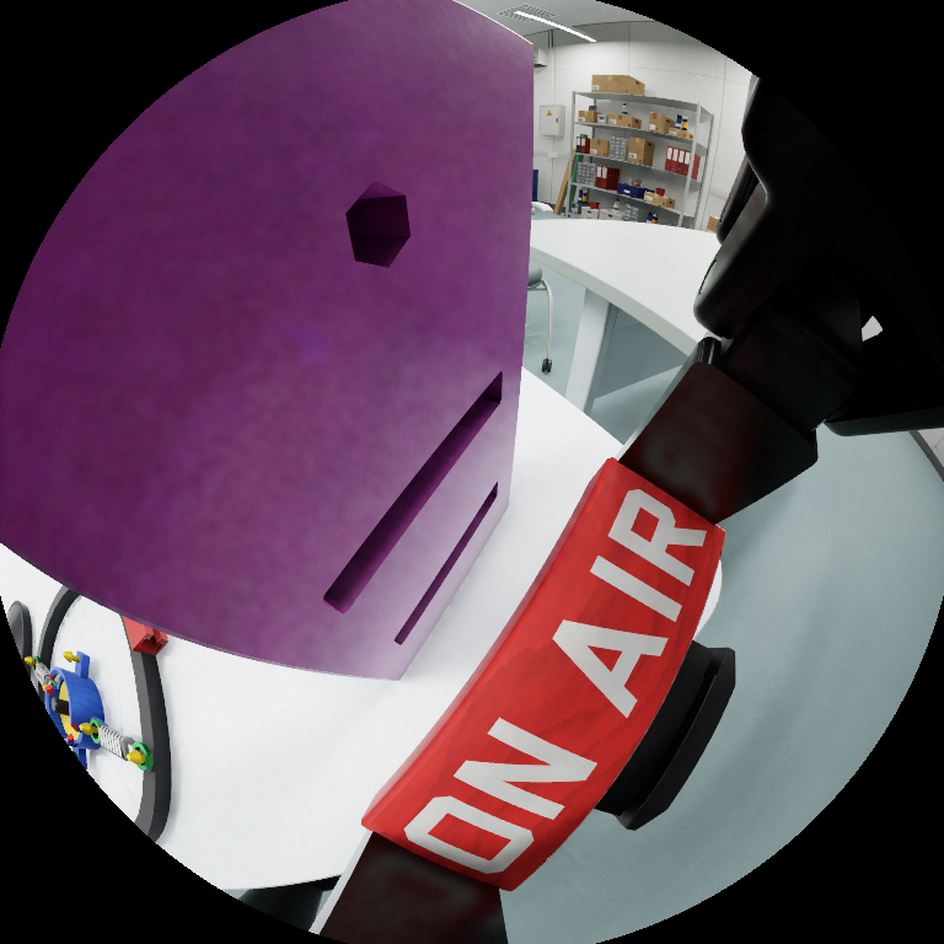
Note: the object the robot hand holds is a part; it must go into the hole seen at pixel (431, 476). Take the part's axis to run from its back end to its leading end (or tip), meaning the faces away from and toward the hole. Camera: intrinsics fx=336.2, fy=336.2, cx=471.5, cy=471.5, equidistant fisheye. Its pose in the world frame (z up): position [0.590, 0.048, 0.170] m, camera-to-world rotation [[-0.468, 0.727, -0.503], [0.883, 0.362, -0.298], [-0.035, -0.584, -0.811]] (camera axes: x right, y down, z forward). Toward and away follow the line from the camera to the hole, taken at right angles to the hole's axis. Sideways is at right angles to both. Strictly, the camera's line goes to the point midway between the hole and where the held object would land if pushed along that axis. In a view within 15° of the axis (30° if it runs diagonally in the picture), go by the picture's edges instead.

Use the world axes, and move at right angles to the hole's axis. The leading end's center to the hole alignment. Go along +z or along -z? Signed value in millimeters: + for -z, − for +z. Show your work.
Move toward the bottom of the picture ≈ -22.9 mm, along [0.95, -0.03, -0.31]
Move to the far side ≈ 19.6 mm, along [-0.31, 0.01, -0.95]
z: -22.9 × -0.31 + 19.6 × -0.95 = -11.5 mm
=> 11.5
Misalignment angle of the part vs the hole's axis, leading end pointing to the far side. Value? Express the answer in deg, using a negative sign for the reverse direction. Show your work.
Leading end at x=494, y=647
30 mm back along its center line: x=643, y=724
If it were straight, that would be at x=661, y=717
The difference has a component of 9.7 px to the far side
At about 2.73 px/mm, that's 9.7 / 2.73 = 3.6 mm
Its back end leans asin(3.6 / 30) = 7° that way, so its leading end points to the near side
=> -7
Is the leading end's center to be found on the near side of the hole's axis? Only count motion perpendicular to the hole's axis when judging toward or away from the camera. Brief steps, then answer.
Leading end at x=494, y=647, hole at x=431, y=476
Gap along the axis ≈ 31.5 mm
Pushed straight in, it lands at x=338, y=552
Its miss has a component of 44.6 px to the near side
Scale that way ≈ 2.27 px/mm
Offset = 44.6 / 2.27 = 19.6 mm
=> Yes
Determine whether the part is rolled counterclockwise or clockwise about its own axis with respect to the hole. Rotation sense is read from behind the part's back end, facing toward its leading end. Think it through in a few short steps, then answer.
Across its leading end, its midline runs from x=365, y=809 to x=599, y=466
Matched to the hole, that would run from x=358, y=821 to x=591, y=477
So it's rolled about 7° counterclockwise
=> Counterclockwise
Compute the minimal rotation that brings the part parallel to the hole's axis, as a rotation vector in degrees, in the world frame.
[8, 0, 3]
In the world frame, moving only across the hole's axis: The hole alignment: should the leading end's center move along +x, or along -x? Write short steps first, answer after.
Move toward the bottom of the picture ≈ -22.9 mm, along [0.95, -0.03, -0.31]
Move to the far side ≈ 19.6 mm, along [-0.31, 0.01, -0.95]
x: -22.9 × 0.95 + 19.6 × -0.31 = -27.8 mm
=> -x
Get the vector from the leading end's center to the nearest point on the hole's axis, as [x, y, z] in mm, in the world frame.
[-27.9, 0.9, -11.4]
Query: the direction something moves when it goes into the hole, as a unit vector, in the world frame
[-0.03, -1.00, 0.00]
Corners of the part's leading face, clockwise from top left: x=611, y=450, x=355, y=826, x=373, y=795, x=589, y=479
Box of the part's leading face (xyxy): [355, 450, 611, 826]
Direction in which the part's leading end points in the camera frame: [-0.83, -0.51, 0.22]
